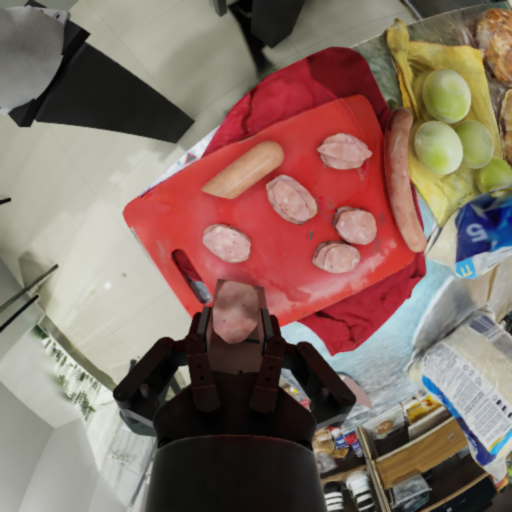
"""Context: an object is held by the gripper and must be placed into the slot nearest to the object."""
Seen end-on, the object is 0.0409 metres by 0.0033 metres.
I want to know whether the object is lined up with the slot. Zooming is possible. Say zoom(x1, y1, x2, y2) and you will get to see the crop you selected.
zoom(180, 270, 300, 390)
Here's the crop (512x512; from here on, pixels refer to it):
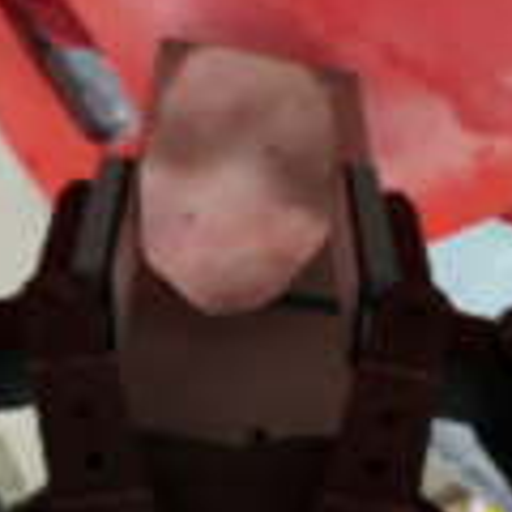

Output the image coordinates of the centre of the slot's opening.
(257, 295)

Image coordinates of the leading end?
(244, 308)

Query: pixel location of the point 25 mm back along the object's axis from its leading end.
(239, 215)

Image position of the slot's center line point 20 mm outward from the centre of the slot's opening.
(276, 225)

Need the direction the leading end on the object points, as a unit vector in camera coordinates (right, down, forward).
[0.00, 0.93, 0.38]

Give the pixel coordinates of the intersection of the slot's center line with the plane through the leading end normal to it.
(261, 281)

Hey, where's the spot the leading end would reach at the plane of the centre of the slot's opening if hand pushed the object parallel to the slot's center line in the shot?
(240, 322)

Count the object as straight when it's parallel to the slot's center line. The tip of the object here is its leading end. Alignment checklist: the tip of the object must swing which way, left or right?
left

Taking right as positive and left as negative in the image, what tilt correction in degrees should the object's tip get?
-13°

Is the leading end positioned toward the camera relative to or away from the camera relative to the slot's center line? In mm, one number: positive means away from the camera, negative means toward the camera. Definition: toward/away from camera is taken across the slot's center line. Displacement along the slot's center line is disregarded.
-10

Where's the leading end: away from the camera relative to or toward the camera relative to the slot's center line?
Toward

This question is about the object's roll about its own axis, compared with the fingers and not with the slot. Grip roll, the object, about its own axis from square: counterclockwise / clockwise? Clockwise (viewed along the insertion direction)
Counterclockwise

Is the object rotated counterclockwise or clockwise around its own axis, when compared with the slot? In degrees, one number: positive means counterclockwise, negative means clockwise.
20

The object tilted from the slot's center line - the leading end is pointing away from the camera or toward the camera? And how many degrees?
3° away

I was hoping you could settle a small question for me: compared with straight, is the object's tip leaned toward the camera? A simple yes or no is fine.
No

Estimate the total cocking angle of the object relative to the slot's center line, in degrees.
13
